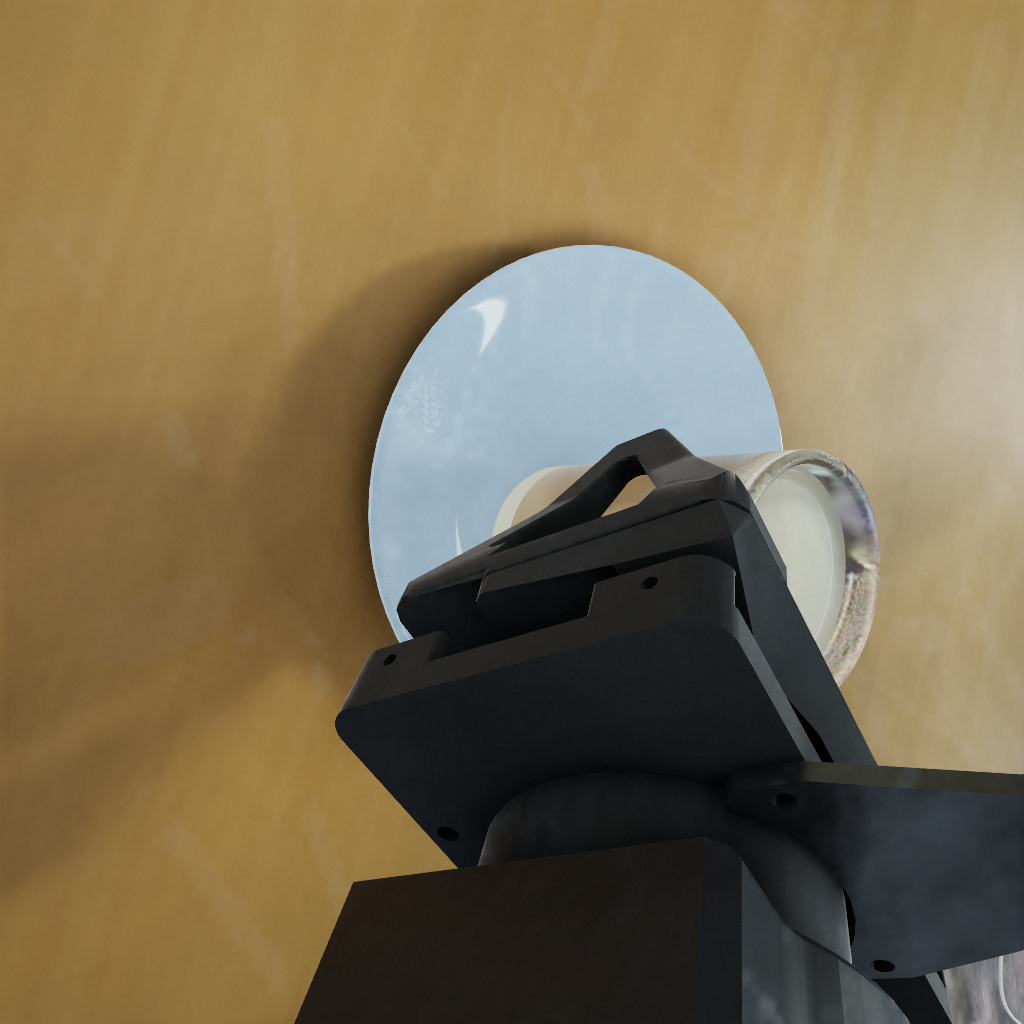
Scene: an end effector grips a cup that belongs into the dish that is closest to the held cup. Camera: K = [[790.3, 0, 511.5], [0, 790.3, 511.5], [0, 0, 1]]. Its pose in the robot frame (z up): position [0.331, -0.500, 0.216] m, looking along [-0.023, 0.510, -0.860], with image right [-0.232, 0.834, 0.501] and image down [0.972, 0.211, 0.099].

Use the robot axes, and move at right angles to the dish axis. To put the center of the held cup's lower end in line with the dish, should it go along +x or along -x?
-x

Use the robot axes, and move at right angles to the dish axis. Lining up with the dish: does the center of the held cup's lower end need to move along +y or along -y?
+y

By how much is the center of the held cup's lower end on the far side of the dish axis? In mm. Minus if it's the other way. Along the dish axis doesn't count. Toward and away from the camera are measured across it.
-20

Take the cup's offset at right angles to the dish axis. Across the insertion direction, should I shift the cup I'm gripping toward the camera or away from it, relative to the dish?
I should shift it away from the camera.

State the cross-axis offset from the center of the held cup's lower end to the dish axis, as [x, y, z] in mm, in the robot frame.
[-17.2, 19.0, 0.0]

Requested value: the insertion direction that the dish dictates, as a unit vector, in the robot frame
[0.00, 0.00, -1.00]

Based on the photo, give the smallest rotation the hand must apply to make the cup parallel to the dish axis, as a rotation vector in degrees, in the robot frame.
[5, 4, 0]

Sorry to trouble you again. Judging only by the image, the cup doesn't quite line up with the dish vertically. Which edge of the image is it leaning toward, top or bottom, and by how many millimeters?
Bottom, 16 mm

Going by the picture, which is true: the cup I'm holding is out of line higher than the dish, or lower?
lower

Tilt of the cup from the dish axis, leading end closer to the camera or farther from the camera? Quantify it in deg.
5.3° closer

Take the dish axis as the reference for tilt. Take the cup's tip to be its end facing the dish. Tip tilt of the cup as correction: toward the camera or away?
As correction, the tip should be tilted 5.3° away from the camera.

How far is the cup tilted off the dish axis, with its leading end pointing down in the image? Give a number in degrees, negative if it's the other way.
+3.8

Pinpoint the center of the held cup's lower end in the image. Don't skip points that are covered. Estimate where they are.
(553, 546)

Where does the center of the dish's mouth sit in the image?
(610, 503)

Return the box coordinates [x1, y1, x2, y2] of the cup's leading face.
[488, 468, 610, 623]

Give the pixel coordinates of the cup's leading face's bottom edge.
(541, 623)

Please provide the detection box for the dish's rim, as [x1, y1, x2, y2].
[382, 254, 778, 738]

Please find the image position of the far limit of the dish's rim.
(773, 538)

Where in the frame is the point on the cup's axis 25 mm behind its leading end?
(610, 554)

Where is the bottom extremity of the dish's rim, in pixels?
(563, 740)

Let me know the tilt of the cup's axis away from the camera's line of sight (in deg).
39.4

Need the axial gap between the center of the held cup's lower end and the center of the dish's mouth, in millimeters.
3

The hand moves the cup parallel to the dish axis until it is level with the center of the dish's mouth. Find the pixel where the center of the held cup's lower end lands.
(548, 545)
